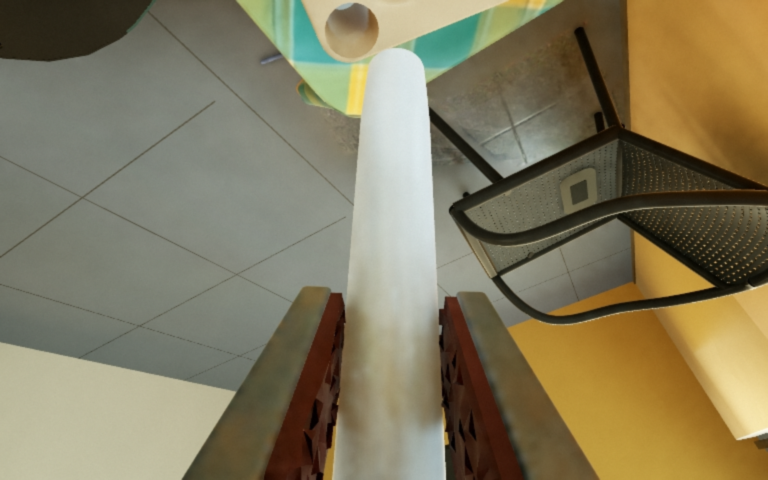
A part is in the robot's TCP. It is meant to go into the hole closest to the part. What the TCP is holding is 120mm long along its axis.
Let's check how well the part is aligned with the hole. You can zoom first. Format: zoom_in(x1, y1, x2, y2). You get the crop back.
zoom_in(230, 0, 530, 300)
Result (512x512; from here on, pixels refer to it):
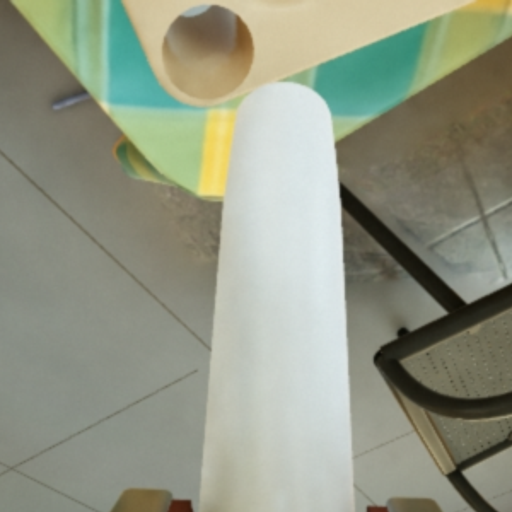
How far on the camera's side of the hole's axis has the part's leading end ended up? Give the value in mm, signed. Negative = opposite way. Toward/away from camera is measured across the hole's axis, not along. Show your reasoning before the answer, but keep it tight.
Leading end at (283, 123), hole at (208, 54)
Gap along the axis ≈ 23.8 mm
Pushed straight in, it lands at (256, 50)
Its miss has a component of 14.0 px farther from the camera
Scale that way ≈ 5.68 px/mm
Offset = 14.0 / 5.68 = 2.5 mm
So: -2.5
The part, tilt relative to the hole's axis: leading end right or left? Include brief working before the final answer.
Leading end at (283, 123)
50 mm back along its center line: (278, 402)
If it were straight, that would be at (368, 361)
The difference has a component of 99.5 px left
At about 8.52 px/mm, that's 99.5 / 8.52 = 11.7 mm
Its rear end leans asin(11.7 / 50) = 14° that way, so its leading end points right
So: right
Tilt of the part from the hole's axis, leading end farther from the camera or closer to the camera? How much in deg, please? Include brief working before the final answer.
If it were straight, the part would be seen about 33° from end-on
It's seen about 39° from end-on
Its rear end leans 39 - 33 = 6° farther from the camera, so its leading end points closer to the camera
So: closer, 6°
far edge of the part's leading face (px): (294, 160)
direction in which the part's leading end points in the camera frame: [0.03, -0.88, 0.47]
